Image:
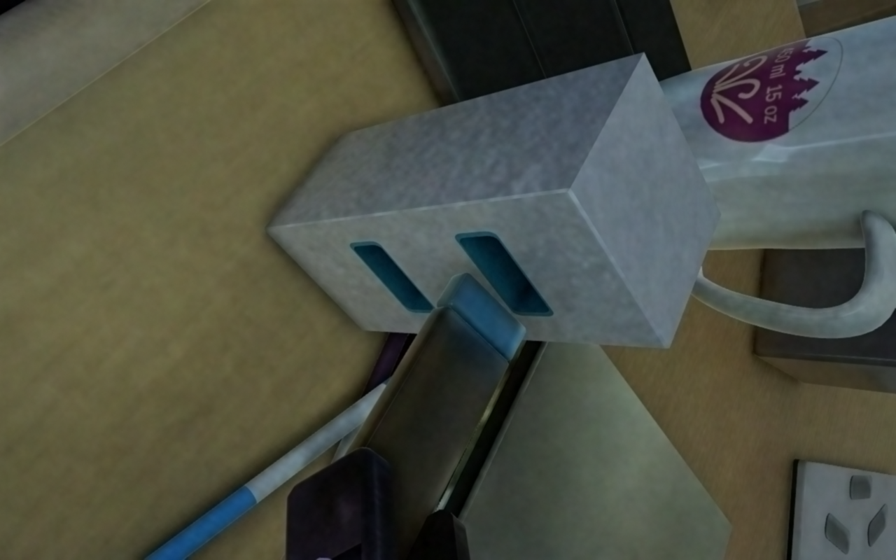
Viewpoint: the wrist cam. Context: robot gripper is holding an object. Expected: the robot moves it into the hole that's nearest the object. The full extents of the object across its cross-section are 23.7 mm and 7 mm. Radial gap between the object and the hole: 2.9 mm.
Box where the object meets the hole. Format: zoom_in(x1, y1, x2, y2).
zoom_in(340, 160, 690, 510)
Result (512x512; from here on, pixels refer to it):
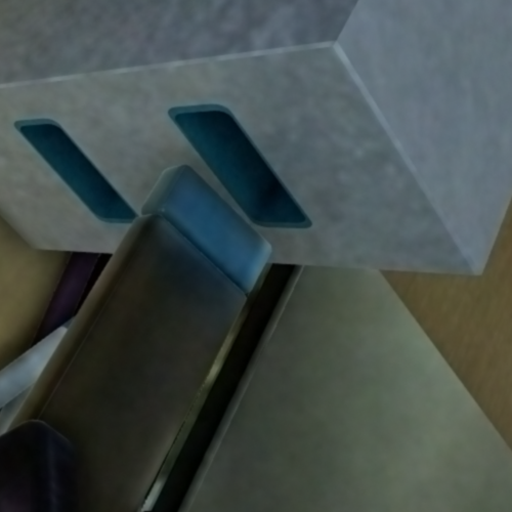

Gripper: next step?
Turn the object 11° clockwise, as seen from its back end. Then push it straight in.
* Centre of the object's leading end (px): (221, 206)
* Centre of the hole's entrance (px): (241, 169)
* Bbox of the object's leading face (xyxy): [163, 159, 277, 250]
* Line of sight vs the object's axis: 62°
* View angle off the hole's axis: 59°
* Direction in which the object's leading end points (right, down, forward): [0.46, -0.76, 0.47]
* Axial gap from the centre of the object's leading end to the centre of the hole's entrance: 8.5 mm
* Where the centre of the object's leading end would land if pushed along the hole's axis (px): (242, 169)
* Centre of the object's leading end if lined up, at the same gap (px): (220, 206)
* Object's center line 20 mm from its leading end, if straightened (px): (168, 300)
